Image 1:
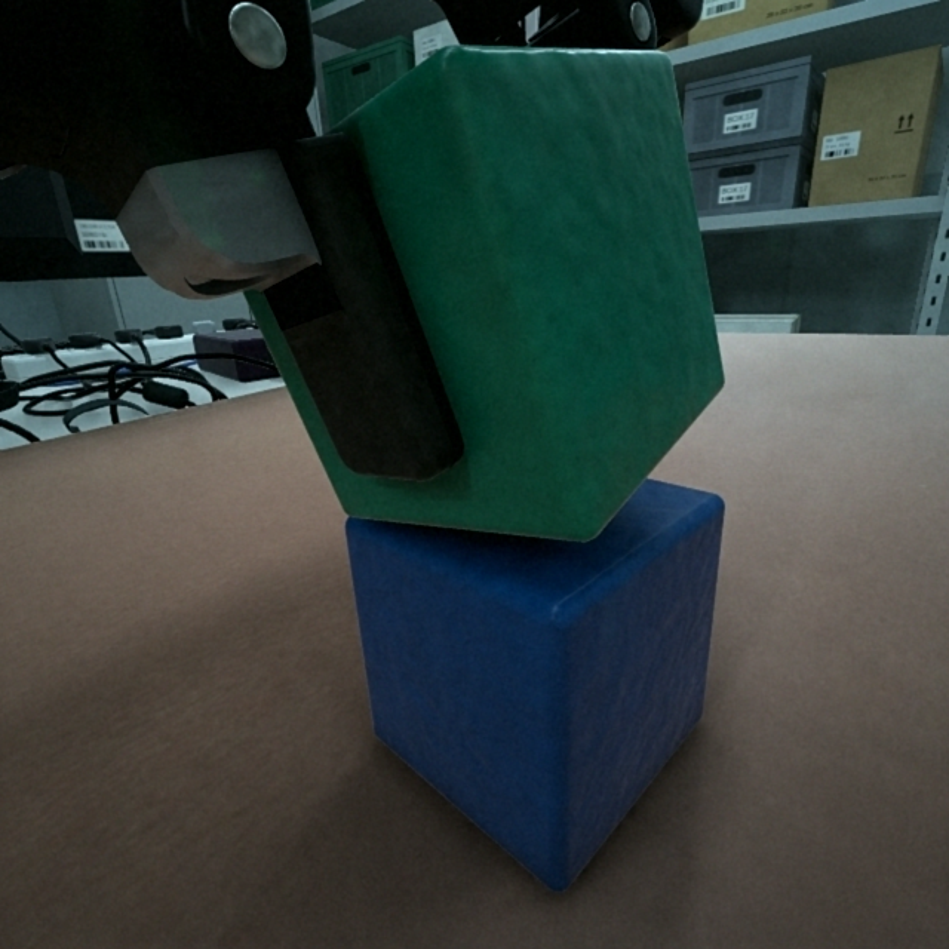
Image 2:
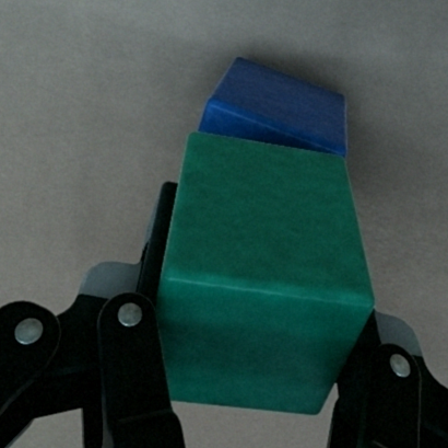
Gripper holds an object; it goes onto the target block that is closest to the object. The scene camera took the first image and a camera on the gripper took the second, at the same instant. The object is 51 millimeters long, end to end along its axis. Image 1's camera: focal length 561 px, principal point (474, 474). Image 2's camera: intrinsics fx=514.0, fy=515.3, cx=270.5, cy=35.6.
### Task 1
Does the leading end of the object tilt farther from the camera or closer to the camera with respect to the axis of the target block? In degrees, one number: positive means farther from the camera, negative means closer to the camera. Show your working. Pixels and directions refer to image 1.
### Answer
If it were straight, the object would be seen about 72° from end-on
It's seen about 69° from end-on
Its back end leans 72 - 69 = 3° closer to the camera, so its leading end points farther from the camera
Answer: 3

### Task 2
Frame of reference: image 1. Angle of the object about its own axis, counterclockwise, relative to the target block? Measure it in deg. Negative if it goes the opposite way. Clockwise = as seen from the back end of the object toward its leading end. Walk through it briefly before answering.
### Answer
Across its leading end, its midline runs from (436, 457) to (675, 453)
Matched to the target block, that would run from (443, 452) to (668, 460)
So it's rolled about 5° counterclockwise
Answer: 5

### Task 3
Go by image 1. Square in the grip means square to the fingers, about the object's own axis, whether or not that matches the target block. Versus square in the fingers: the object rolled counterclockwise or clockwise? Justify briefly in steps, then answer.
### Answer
Across its leading end, its midline runs from (436, 457) to (675, 453)
Square in the fingers, that would run from (445, 451) to (666, 462)
So it's rolled about 6° counterclockwise
Answer: Counterclockwise

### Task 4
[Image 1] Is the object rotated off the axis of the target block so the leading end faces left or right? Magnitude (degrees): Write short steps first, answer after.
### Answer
Leading end at (534, 455)
50 mm back along its center line: (436, 137)
If it were straight, that would be at (529, 119)
The difference has a component of 92.9 px left
At about 7.1 px/mm, that's 92.9 / 7.1 = 13.1 mm
Its back end leans asin(13.1 / 50) = 15° that way, so its leading end points right
Answer: Right, 15 degrees
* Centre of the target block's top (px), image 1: (534, 503)
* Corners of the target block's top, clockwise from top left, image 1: (339, 514), (521, 446), (728, 492), (560, 616)
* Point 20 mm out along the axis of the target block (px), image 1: (532, 392)
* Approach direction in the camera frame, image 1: [0.05, 0.94, 0.34]
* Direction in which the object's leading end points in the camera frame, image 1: [0.31, 0.88, 0.35]
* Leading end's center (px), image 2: (252, 198)
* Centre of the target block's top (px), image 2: (255, 184)
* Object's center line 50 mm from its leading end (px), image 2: (250, 353)
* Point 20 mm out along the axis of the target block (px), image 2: (245, 219)
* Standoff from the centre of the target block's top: 9.1 mm
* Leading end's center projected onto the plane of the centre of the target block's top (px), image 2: (256, 183)
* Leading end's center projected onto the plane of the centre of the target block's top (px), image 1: (535, 504)

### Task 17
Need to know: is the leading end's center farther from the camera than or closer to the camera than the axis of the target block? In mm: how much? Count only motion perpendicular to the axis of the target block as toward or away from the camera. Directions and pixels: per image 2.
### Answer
Closer, 0.5 mm
